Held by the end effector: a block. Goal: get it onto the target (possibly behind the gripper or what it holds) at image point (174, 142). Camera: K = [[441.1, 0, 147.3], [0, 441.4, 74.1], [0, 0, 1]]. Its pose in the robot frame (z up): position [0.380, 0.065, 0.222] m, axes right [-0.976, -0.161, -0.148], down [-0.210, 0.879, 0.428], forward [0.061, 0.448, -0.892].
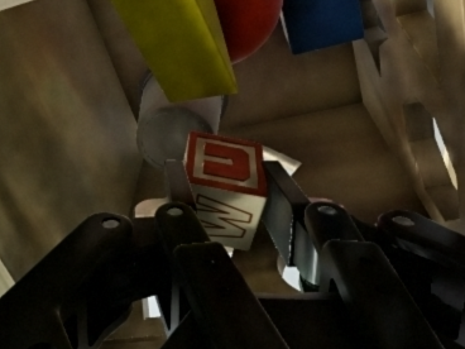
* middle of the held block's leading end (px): x=219, y=163
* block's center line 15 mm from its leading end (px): x=218, y=188
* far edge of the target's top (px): x=173, y=174
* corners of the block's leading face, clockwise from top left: x=189, y=129, x=262, y=142, x=246, y=195, x=179, y=182
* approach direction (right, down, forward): [0.15, -0.43, 0.89]
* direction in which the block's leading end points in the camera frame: [0.15, -0.50, 0.85]
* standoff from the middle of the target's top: 16 mm
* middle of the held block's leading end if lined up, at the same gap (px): x=171, y=162
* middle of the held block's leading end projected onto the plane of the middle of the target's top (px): x=219, y=142
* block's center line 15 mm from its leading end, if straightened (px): x=218, y=186
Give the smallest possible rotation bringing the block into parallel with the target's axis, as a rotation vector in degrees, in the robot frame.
[5, 1, 0]
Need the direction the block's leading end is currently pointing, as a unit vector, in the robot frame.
[0.01, -0.08, -1.00]
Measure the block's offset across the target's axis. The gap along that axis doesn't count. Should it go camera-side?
No.
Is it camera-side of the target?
Yes.
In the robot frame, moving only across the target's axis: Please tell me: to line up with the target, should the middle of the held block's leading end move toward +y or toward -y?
+y
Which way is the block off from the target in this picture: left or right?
right
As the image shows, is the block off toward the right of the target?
Yes
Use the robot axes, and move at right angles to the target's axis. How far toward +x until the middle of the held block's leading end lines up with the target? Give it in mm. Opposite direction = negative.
20
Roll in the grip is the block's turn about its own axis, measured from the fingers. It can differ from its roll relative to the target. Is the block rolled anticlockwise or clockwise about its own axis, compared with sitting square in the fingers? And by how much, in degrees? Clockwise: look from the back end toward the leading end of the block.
5.4 deg clockwise
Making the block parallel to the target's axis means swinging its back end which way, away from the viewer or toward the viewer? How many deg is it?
4.9 deg toward
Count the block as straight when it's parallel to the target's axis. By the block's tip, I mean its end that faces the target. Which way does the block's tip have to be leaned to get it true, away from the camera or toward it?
Away
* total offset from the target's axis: 20 mm
